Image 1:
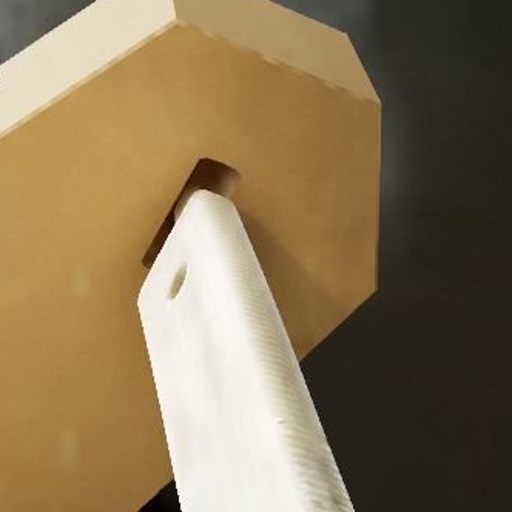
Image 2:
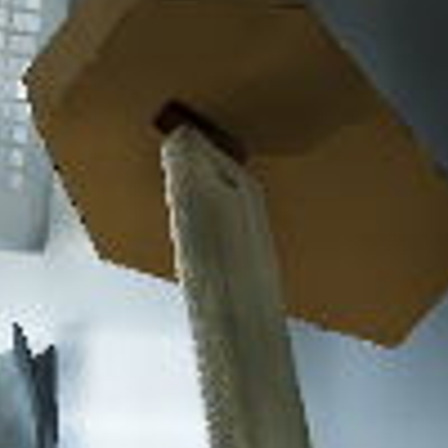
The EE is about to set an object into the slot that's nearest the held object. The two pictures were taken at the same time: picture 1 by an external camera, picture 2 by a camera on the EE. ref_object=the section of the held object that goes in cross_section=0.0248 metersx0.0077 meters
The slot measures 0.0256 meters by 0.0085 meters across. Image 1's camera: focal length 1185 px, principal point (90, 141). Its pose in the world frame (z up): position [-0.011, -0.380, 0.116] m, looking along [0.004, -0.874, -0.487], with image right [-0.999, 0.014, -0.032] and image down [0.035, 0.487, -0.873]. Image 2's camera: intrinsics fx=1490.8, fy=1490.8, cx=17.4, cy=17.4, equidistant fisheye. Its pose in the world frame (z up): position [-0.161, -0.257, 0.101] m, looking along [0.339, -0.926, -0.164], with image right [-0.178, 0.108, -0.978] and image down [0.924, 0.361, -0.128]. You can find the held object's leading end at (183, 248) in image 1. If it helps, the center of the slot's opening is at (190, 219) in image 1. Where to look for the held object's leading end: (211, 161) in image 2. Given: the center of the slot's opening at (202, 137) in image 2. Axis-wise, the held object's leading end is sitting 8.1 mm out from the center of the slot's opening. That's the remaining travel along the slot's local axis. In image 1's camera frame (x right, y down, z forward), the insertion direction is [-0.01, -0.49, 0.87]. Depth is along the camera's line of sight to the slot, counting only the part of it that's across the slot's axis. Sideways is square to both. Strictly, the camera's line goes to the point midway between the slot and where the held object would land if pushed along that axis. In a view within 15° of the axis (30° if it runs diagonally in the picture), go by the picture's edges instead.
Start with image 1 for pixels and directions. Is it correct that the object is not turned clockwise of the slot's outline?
No
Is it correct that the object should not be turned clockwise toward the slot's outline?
Yes
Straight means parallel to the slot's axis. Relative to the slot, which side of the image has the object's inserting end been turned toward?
Left
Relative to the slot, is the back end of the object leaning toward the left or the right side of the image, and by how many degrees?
Toward the right side, 2.6 degrees
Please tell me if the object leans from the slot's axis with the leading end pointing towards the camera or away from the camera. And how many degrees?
Away, 10.6°
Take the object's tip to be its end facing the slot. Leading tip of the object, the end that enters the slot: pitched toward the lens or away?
Away
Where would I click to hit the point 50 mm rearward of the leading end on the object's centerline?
(221, 396)
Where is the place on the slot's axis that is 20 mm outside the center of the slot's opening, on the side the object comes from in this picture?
(201, 285)
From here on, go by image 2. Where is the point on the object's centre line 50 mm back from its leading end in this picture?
(222, 263)
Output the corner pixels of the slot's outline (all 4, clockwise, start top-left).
(172, 95), (255, 150), (232, 178), (149, 124)
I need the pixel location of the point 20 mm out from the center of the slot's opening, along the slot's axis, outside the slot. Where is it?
(222, 177)
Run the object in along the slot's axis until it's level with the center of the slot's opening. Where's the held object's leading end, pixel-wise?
(203, 145)
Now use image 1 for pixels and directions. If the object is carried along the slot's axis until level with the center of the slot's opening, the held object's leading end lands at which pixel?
(179, 222)
